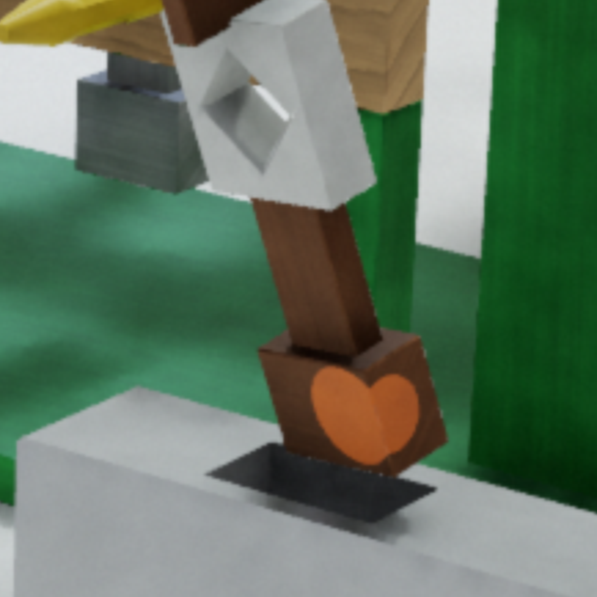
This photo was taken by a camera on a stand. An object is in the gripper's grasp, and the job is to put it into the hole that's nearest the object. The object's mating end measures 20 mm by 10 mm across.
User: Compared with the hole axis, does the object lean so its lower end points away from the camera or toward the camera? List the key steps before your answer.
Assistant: If it were straight, the object would be seen about 69° from end-on
It's seen about 65° from end-on
Its upper end leans 69 - 65 = 4° toward the camera, so its lower end points away from the camera
=> Away
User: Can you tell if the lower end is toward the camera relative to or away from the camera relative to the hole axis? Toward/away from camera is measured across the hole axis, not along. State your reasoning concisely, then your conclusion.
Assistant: Lower end at (367, 448), hole at (321, 481)
Gap along the axis ≈ 6.8 mm
Pushed straight in, it lands at (364, 498)
Its miss has a component of 14.5 px toward the camera
Scale that way ≈ 2.9 px/mm
Offset = 14.5 / 2.9 = 5.0 mm
=> Toward
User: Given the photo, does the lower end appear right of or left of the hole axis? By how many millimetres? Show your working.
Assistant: Lower end at (367, 448), hole at (321, 481)
Gap along the axis ≈ 6.8 mm
Pushed straight in, it lands at (364, 498)
Its miss has a component of 44.6 px right
Scale that way ≈ 7.96 px/mm
Offset = 44.6 / 7.96 = 5.6 mm
=> Right, 5.6 mm
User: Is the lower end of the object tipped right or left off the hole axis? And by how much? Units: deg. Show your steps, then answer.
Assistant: Lower end at (367, 448)
50 mm back along its center line: (264, 82)
If it were straight, that would be at (388, 59)
The difference has a component of 122.8 px left
At about 8.35 px/mm, that's 122.8 / 8.35 = 14.7 mm
Its upper end leans asin(14.7 / 50) = 17° that way, so its lower end points right
=> Right, 17°
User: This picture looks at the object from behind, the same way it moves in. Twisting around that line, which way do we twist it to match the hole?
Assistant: Counterclockwise.
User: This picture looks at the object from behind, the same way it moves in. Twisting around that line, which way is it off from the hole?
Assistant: Clockwise.
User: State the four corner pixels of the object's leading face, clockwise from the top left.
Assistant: (286, 454), (341, 417), (450, 441), (394, 479)
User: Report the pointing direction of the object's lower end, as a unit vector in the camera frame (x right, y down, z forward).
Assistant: [0.26, 0.87, 0.41]
